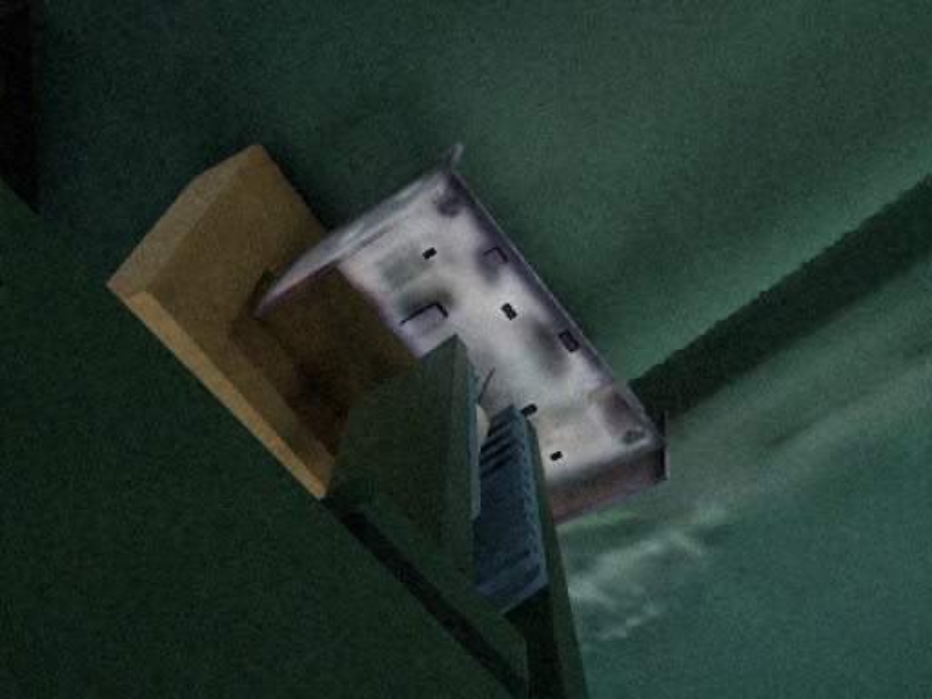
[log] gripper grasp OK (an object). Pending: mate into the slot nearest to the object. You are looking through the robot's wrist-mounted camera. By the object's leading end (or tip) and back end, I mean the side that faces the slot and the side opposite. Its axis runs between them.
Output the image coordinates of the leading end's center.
[388, 412]
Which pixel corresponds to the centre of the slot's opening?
[350, 423]
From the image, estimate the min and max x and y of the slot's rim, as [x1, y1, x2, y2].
[225, 267, 448, 567]
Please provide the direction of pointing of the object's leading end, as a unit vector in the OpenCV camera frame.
[-0.78, 0.44, 0.45]
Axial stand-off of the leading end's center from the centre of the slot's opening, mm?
13.1 mm
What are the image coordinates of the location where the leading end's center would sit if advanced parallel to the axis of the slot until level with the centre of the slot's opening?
[338, 429]
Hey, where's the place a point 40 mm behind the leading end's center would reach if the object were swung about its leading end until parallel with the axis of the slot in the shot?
[564, 352]
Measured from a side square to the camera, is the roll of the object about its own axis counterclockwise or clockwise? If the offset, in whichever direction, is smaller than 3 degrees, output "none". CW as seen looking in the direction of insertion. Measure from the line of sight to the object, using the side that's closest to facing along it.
counterclockwise
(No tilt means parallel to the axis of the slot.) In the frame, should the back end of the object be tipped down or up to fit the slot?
down
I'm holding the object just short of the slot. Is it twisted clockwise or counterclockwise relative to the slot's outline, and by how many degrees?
Clockwise, 4 degrees.
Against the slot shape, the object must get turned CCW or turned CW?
CCW
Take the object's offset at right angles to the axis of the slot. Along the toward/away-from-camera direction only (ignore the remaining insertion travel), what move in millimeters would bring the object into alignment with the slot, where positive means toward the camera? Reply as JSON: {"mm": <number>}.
{"mm": -5.1}
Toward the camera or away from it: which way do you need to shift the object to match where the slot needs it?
Away
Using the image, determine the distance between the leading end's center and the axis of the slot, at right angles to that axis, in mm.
5.1 mm
